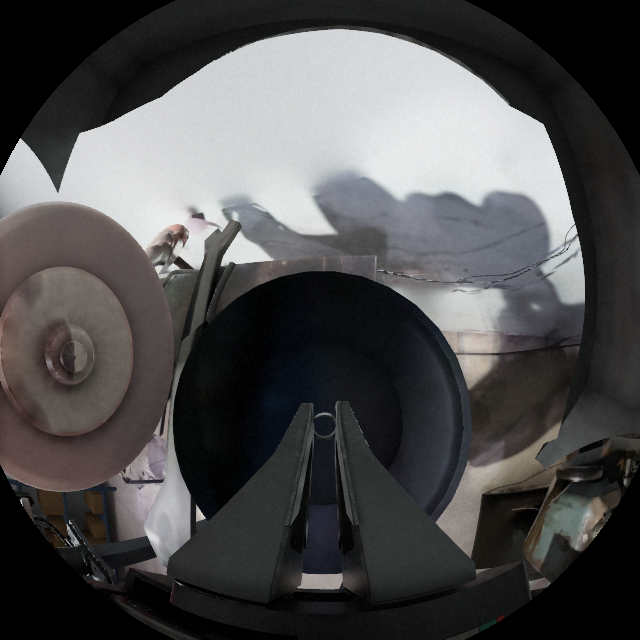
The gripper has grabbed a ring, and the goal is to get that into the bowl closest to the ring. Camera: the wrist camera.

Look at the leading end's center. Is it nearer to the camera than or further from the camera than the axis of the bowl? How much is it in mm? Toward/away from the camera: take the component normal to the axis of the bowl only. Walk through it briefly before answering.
Leading end at (324,425), bowl at (289,423)
Gap along the axis ≈ 17.1 mm
Pushed straight in, it lands at (333,424)
Its miss has a component of 44.4 px nearer to the camera
Scale that way ≈ 1.79 px/mm
Offset = 44.4 / 1.79 = 24.8 mm
Answer: nearer, 24.8 mm
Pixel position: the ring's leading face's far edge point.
(311,426)
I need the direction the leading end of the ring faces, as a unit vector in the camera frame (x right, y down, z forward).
[0.02, 0.22, 0.98]
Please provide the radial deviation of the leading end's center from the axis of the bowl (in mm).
24.8 mm
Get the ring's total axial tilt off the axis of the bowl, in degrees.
19 deg
